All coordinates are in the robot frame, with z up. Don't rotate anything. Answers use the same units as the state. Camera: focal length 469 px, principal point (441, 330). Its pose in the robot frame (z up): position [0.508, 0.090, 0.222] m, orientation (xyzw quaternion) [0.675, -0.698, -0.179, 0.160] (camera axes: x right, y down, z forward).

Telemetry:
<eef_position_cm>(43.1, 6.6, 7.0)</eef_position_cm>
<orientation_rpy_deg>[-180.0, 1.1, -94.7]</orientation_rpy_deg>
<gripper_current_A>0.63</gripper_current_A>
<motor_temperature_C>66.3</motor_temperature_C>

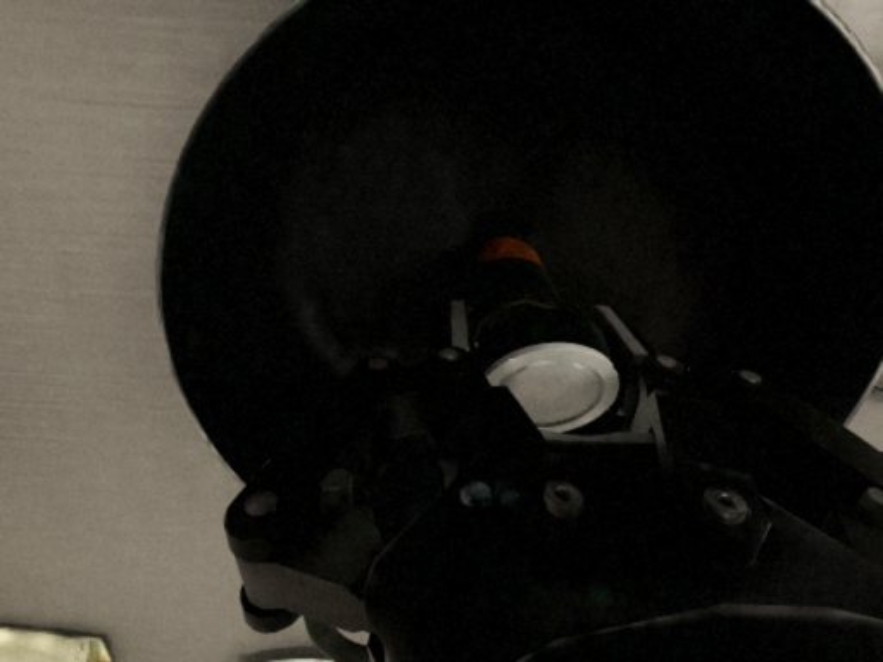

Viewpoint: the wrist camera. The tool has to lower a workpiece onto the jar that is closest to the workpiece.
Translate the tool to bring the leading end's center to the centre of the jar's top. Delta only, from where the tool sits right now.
(-1.0, 0.1, -2.6)
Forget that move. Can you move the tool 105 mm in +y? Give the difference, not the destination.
(0.0, 10.5, 0.0)
